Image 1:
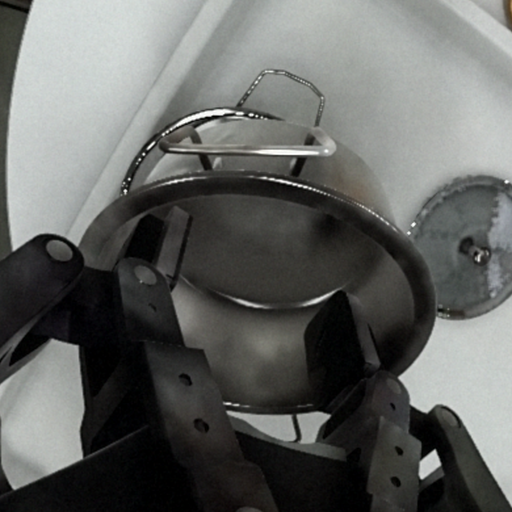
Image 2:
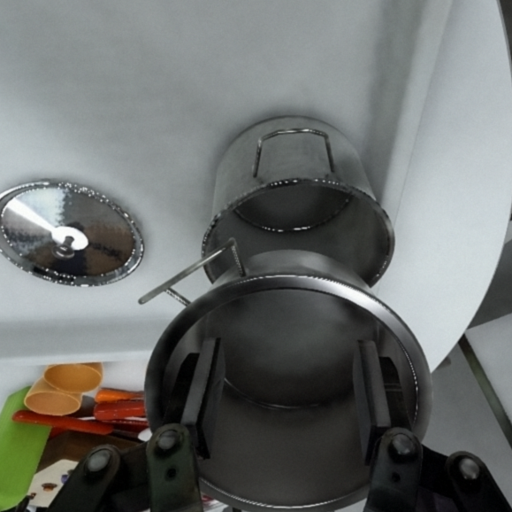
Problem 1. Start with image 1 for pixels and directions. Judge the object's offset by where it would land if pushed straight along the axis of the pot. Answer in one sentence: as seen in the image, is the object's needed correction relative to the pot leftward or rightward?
Its needed correction is leftward.

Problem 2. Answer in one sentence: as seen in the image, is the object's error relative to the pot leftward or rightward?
Its error is rightward.

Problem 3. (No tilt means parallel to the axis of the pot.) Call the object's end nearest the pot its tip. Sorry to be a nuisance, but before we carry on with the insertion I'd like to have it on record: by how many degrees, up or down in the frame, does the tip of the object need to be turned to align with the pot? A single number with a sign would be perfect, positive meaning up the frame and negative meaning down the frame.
-24°

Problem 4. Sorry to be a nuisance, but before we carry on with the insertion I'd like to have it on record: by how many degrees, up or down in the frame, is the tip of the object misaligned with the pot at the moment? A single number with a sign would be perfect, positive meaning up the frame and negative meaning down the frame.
+24°

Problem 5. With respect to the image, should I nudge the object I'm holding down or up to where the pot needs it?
down

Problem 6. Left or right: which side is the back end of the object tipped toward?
Left
